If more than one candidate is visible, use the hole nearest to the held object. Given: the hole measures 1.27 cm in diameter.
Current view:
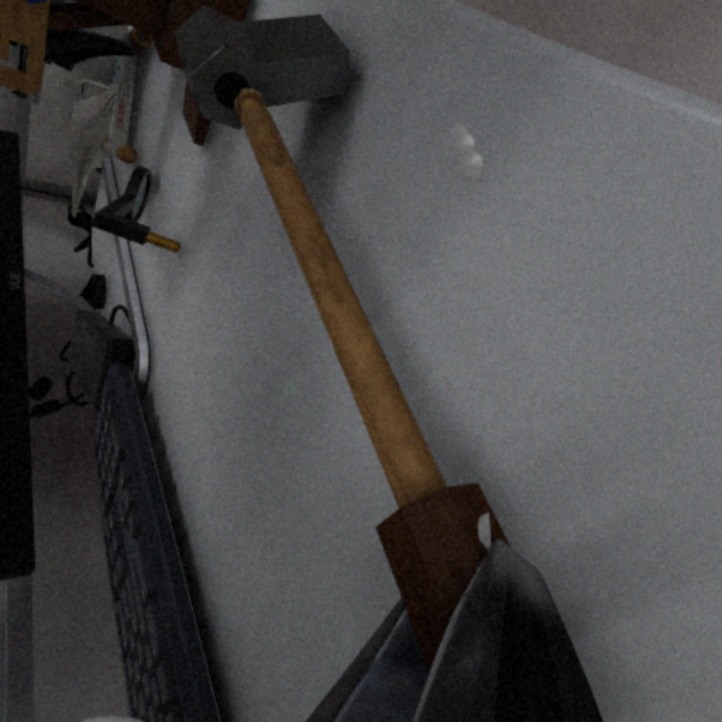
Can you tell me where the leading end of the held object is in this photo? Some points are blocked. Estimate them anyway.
(246, 96)
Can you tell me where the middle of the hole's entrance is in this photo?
(232, 91)
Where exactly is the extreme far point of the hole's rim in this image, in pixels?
(240, 107)
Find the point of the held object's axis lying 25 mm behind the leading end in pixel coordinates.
(263, 136)
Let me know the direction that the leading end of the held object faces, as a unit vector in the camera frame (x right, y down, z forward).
[-0.35, -0.79, 0.51]
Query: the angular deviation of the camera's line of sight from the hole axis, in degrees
27
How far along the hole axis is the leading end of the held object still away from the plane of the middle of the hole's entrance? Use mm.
9 mm
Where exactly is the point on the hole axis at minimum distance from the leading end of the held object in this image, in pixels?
(238, 103)
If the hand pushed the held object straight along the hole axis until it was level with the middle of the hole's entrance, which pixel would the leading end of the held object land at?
(239, 83)
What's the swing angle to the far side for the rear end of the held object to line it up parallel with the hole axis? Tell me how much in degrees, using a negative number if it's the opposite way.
0
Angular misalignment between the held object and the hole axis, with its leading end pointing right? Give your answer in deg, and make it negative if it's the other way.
2
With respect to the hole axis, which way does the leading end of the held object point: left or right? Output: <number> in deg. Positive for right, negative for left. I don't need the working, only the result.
2
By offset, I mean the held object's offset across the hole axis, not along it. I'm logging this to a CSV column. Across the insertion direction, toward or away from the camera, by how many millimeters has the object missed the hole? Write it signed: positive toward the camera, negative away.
1
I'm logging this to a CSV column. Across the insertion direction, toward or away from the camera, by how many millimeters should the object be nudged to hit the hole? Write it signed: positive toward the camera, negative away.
-1
